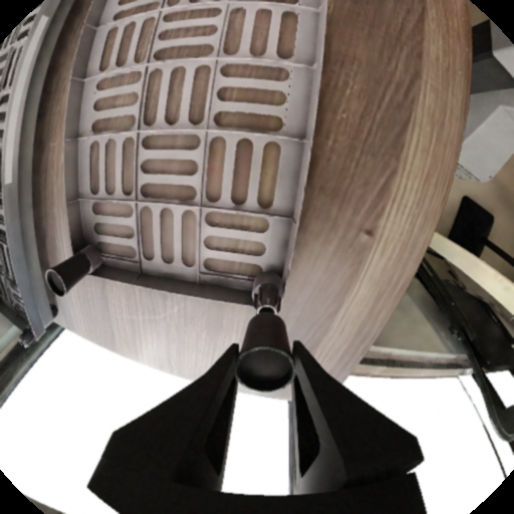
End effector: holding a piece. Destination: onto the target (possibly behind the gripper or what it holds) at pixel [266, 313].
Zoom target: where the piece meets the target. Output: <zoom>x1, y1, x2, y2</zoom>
<zoom>190, 250, 380, 440</zoom>
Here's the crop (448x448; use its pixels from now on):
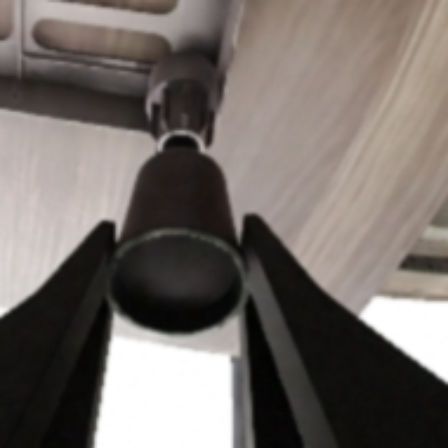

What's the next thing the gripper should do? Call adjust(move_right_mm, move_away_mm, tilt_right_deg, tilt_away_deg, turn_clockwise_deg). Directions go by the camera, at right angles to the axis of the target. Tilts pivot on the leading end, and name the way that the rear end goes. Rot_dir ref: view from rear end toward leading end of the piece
adjust(-0.4, 7.9, 0, 13, 0)

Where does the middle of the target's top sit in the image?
[180, 149]

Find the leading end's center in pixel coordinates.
[180, 185]

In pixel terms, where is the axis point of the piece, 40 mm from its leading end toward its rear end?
[176, 288]

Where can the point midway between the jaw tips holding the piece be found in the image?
[178, 239]

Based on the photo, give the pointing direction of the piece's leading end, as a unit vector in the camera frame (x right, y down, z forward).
[0.06, -0.20, 0.98]

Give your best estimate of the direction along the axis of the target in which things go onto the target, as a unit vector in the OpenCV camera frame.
[0.06, -0.41, 0.91]

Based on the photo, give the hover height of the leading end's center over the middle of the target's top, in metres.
0.0249 m

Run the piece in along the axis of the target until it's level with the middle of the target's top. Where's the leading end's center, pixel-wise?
[182, 127]

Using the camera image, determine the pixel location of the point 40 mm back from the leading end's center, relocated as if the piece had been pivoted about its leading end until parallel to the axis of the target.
[175, 318]

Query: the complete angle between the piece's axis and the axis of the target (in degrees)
13°

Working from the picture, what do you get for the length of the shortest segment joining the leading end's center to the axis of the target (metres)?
0.0079 m
